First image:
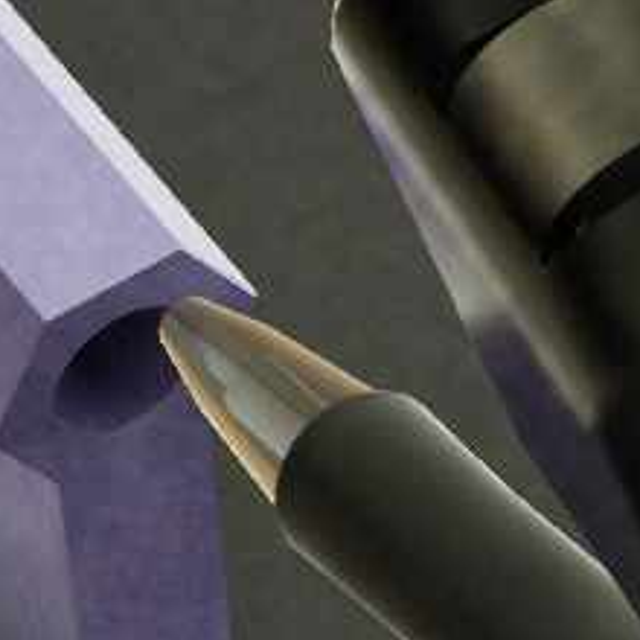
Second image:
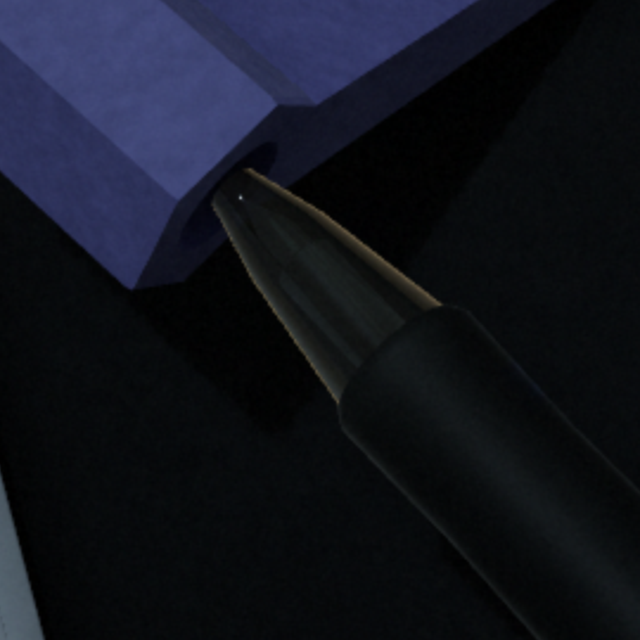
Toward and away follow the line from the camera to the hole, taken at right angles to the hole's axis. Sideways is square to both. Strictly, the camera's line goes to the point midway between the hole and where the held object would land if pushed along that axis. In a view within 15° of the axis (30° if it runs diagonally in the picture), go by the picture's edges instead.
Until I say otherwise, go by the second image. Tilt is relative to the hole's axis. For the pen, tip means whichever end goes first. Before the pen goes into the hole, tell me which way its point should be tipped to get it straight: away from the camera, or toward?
Toward
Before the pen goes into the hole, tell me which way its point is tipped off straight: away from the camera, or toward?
Away
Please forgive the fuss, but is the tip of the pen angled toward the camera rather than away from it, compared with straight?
No
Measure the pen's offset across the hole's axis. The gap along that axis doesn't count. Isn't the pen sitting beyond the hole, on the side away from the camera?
No
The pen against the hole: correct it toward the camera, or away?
away
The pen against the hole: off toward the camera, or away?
toward the camera
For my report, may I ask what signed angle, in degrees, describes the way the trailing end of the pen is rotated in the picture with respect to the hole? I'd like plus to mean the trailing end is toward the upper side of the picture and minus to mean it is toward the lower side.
-3.8°
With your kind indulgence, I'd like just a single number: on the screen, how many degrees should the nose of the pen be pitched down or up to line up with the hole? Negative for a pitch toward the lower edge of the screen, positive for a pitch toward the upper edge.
-3.8°
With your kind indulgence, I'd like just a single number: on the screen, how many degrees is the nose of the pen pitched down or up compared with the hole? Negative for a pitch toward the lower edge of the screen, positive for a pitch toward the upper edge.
+3.8°
